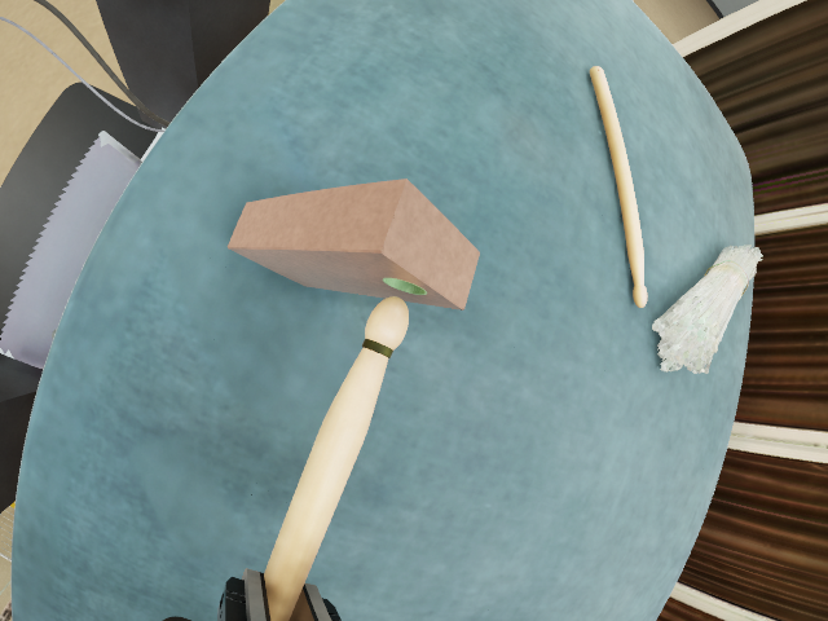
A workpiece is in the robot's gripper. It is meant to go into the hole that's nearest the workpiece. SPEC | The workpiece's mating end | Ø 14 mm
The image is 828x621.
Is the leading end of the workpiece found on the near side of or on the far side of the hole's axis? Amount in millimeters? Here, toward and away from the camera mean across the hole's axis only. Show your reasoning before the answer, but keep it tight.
Leading end at (398, 298), hole at (404, 286)
Gap along the axis ≈ 3.5 mm
Pushed straight in, it lands at (401, 289)
Its miss has a component of 3.4 px to the far side
Scale that way ≈ 0.63 px/mm
Offset = 3.4 / 0.63 = 5.4 mm
Final answer: far side, 5.4 mm
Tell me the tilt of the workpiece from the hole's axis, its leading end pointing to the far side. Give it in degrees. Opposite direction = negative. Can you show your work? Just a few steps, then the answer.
If it were straight, the workpiece would be seen about 79° from end-on
It's seen about 77° from end-on
Its tail end leans 79 - 77 = 2° to the near side, so its leading end points to the far side
Final answer: +2
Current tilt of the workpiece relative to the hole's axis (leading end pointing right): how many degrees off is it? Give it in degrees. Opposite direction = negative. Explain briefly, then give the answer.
Leading end at (398, 298)
50 mm back along its center line: (343, 430)
If it were straight, that would be at (356, 434)
The difference has a component of 13.0 px left
At about 2.91 px/mm, that's 13.0 / 2.91 = 4.5 mm
Its tail end leans asin(4.5 / 50) = 5° that way, so its leading end points right
Final answer: +5
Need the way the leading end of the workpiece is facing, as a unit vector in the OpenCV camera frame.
[0.37, -0.90, 0.21]
